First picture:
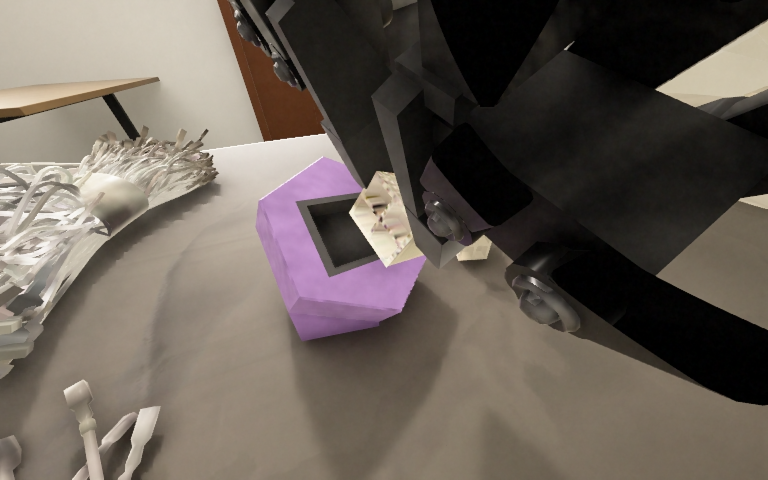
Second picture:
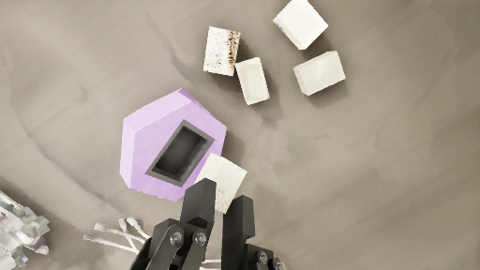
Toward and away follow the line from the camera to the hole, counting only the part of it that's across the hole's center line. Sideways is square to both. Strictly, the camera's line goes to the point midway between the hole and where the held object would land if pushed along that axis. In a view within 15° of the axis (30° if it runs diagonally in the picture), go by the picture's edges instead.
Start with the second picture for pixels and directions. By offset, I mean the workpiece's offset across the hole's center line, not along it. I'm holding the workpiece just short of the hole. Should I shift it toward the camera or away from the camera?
I should shift it toward the camera.

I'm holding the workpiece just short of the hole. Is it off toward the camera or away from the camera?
It's off away from the camera.

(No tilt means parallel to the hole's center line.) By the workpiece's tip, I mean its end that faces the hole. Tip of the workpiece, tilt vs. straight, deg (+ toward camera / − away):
-13°

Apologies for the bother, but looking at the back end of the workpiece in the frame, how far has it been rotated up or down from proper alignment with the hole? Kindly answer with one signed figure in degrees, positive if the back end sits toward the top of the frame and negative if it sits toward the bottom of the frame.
+8°

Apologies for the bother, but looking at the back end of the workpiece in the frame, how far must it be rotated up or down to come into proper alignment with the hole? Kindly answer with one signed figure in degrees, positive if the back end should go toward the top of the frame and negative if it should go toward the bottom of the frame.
-8°
